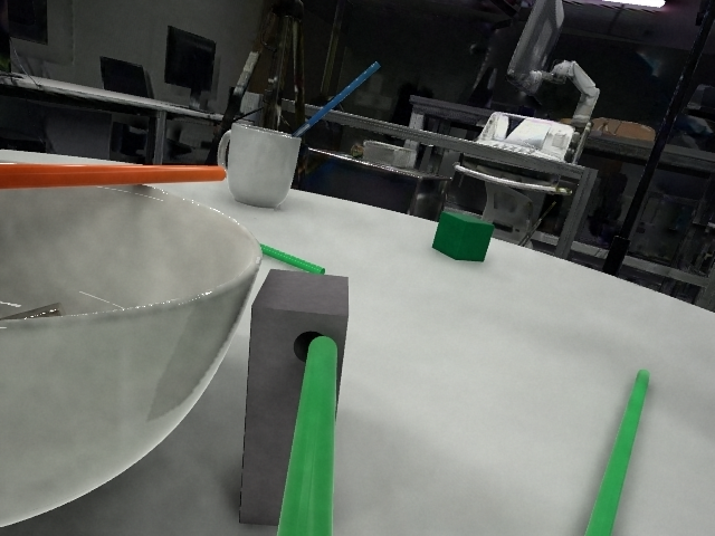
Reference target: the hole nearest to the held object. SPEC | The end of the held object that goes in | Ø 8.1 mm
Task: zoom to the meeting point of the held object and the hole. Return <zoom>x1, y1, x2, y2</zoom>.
<zoom>260, 310, 380, 430</zoom>
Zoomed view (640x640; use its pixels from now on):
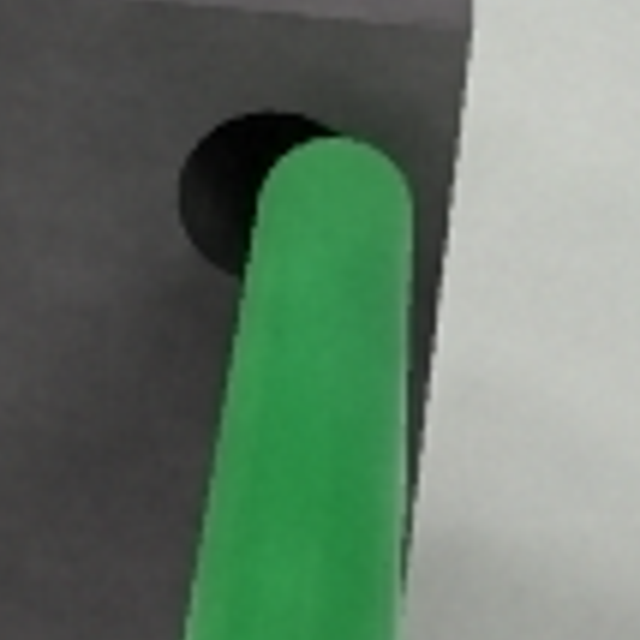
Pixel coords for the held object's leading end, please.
[334, 208]
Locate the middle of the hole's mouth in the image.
[273, 198]
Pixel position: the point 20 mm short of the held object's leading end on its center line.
[318, 391]
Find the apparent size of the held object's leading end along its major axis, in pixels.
153
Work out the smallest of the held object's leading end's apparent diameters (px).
141
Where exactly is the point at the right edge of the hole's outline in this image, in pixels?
[368, 210]
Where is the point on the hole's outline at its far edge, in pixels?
[262, 284]
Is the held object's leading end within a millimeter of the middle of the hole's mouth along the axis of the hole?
yes
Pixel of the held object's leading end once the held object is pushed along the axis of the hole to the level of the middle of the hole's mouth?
[335, 204]
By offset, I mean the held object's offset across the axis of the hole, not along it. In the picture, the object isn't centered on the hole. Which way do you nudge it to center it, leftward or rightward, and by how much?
Leftward, 3.3 mm
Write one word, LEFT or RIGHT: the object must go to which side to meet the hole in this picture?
LEFT
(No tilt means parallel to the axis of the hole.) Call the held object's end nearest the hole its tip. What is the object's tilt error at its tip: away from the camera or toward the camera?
The tip is off by 3° away from the camera.
